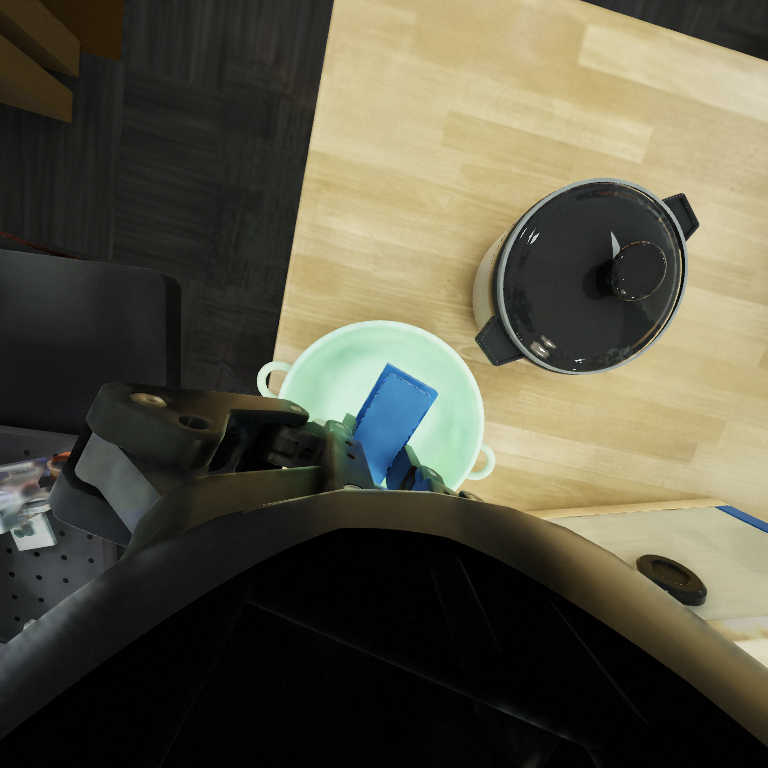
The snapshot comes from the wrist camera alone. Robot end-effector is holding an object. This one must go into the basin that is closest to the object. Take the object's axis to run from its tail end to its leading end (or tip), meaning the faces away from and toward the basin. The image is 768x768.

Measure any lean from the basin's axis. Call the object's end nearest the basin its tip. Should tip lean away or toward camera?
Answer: away
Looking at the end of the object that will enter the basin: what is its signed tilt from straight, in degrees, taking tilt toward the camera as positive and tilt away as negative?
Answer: 3.3°
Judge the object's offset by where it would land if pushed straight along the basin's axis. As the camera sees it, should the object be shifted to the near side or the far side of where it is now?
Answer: the far side
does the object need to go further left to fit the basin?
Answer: no
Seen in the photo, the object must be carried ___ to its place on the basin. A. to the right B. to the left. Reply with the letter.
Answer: A
